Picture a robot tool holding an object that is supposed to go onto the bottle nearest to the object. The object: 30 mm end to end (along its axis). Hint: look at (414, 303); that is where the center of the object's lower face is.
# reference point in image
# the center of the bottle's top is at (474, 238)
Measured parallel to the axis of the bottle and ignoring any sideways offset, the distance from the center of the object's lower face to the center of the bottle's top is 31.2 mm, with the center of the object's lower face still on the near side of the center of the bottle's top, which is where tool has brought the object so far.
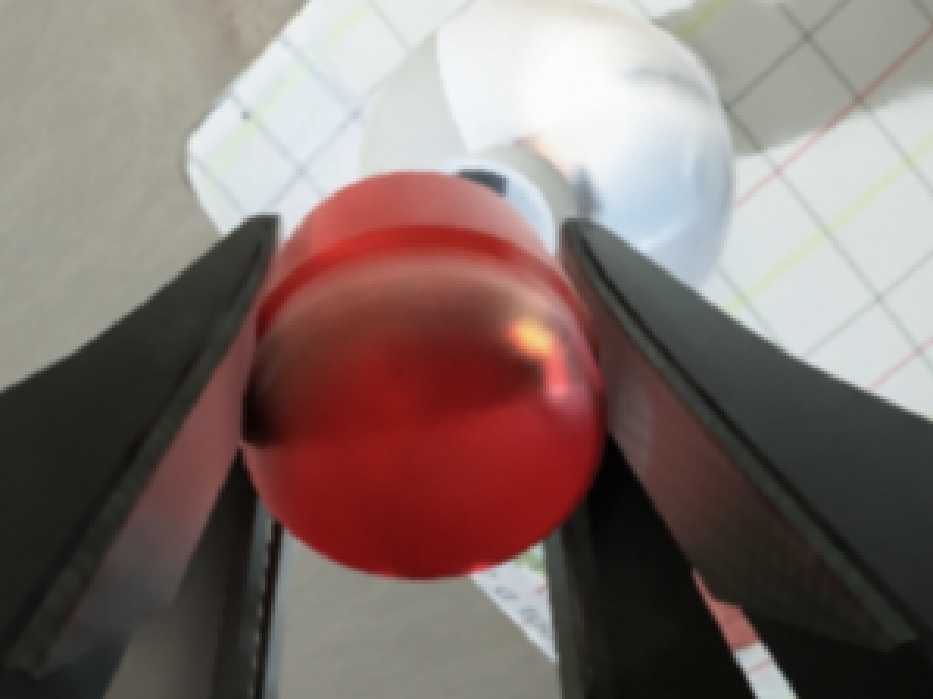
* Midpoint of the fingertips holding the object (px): (415, 277)
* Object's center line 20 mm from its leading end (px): (422, 390)
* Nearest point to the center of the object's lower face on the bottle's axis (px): (386, 303)
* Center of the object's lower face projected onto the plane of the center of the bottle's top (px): (496, 237)
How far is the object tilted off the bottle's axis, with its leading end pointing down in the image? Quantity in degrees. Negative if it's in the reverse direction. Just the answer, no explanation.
-3
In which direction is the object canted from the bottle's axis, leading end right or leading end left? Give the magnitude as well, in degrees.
22 degrees left
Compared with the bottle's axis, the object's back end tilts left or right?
Right
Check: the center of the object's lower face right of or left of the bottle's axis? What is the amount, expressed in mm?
3.1 mm right
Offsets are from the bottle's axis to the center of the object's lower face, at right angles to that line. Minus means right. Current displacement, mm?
-3.1 mm
